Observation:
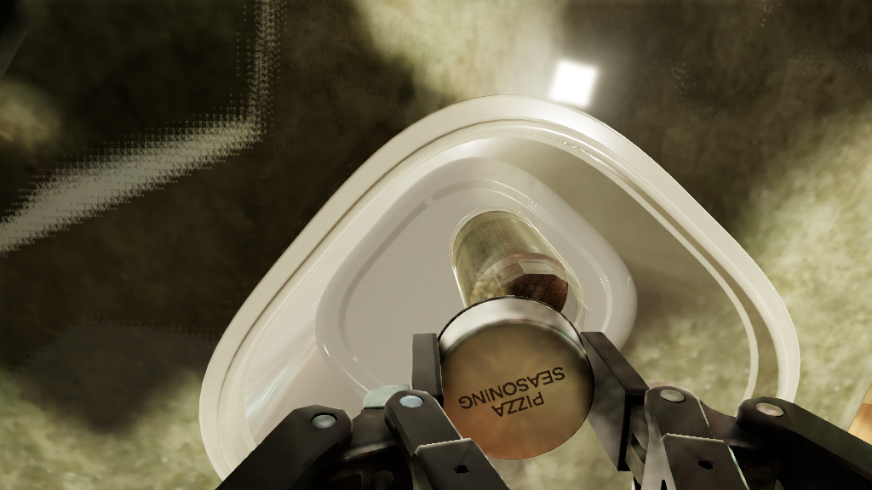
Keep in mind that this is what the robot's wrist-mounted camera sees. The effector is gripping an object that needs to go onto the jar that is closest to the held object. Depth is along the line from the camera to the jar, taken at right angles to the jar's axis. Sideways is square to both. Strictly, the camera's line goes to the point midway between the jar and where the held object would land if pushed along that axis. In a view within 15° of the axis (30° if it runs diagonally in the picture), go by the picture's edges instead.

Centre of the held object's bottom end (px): [507, 365]
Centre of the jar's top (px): [534, 322]
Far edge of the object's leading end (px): [536, 425]
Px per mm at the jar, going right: 3.0
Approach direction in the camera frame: [-0.07, -0.29, 0.95]
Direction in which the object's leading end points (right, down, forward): [0.01, -0.31, 0.95]
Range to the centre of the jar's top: 18.9 cm
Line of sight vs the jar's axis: 29°
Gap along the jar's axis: 22.5 mm
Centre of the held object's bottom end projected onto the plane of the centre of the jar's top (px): [494, 331]
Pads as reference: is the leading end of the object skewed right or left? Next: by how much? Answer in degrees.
Right, 4°
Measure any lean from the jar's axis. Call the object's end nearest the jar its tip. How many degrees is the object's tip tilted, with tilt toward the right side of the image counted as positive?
4°
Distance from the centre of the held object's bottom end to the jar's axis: 13.4 mm
